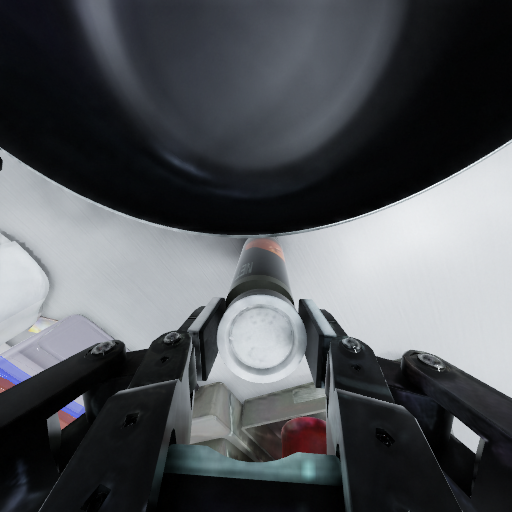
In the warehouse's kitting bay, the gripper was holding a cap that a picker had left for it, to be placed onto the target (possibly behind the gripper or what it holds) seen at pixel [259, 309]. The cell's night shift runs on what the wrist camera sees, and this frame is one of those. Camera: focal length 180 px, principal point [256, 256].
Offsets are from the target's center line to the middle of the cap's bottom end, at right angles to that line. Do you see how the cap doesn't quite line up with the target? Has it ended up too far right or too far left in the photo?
It's ended up too far right.
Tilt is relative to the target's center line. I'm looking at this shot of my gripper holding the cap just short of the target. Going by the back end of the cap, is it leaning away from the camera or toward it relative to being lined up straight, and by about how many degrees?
Toward the camera, 21°
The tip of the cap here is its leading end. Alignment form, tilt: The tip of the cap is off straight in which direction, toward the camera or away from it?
The tip is off straight by 21° away from the camera.
